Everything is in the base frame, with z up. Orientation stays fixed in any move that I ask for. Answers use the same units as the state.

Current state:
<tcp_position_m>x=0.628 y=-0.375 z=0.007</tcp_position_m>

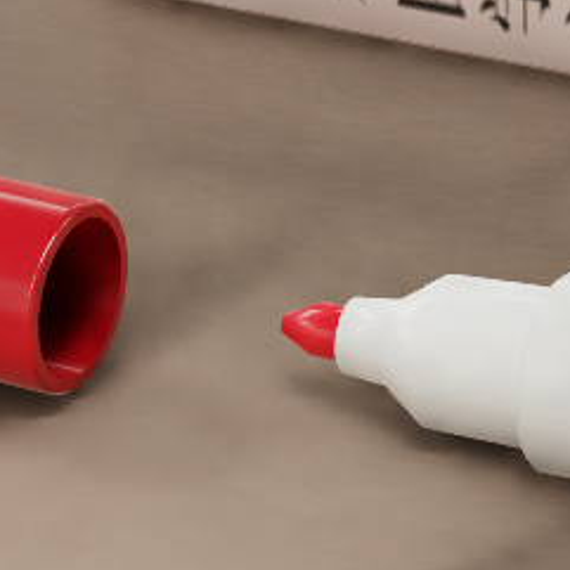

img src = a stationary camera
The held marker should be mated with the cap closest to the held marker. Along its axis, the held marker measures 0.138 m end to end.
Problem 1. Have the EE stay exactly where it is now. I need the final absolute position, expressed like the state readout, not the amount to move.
x=0.628 y=-0.375 z=0.007
